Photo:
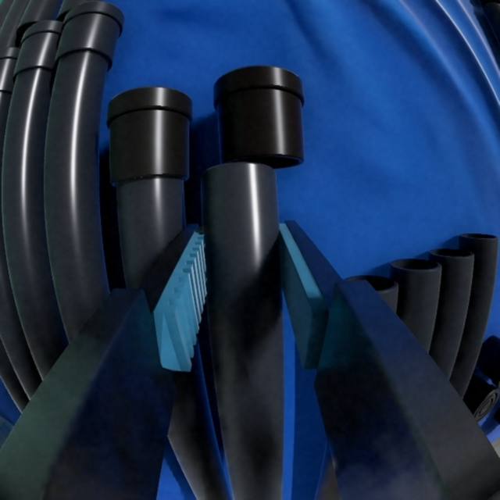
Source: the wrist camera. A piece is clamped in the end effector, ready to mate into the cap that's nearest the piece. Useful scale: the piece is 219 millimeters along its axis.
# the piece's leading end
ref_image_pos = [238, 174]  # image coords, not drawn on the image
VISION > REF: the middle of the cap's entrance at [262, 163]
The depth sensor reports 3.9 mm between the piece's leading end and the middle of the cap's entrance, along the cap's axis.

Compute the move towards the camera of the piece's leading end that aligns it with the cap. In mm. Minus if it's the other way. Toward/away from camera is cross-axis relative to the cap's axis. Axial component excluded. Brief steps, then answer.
Leading end at [238, 174], cap at [262, 163]
Gap along the axis ≈ 3.9 mm
Pushed straight in, it lands at [237, 162]
Its miss has a component of 1.9 px closer to the camera
Scale that way ≈ 0.55 px/mm
Offset = 1.9 / 0.55 = 3.5 mm
=> -3.5
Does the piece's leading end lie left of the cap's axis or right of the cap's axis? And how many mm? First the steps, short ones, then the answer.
Leading end at [238, 174], cap at [262, 163]
Gap along the axis ≈ 3.9 mm
Pushed straight in, it lands at [237, 162]
Its miss has a component of 24.7 px left
Scale that way ≈ 2.94 px/mm
Offset = 24.7 / 2.94 = 8.4 mm
=> 8.4 mm left
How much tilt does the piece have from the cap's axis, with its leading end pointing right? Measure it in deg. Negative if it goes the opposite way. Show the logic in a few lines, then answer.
Leading end at [238, 174]
50 mm back along its center line: [245, 323]
If it were straight, that would be at [245, 316]
The difference has a component of 0.7 px right
At about 2.86 px/mm, that's 0.7 / 2.86 = 0.2 mm
Its back end leans asin(0.2 / 50) = 0° that way
=> 0
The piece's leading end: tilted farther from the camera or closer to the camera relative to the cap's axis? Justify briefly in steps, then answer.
If it were straight, the piece would be seen about 82° from end-on
It's seen about 73° from end-on
Its back end leans 82 - 73 = 9° closer to the camera, so its leading end points farther from the camera
=> farther
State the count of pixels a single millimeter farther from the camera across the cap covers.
0.5
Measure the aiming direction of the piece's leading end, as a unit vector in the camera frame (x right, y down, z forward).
[-0.05, -1.00, -0.01]
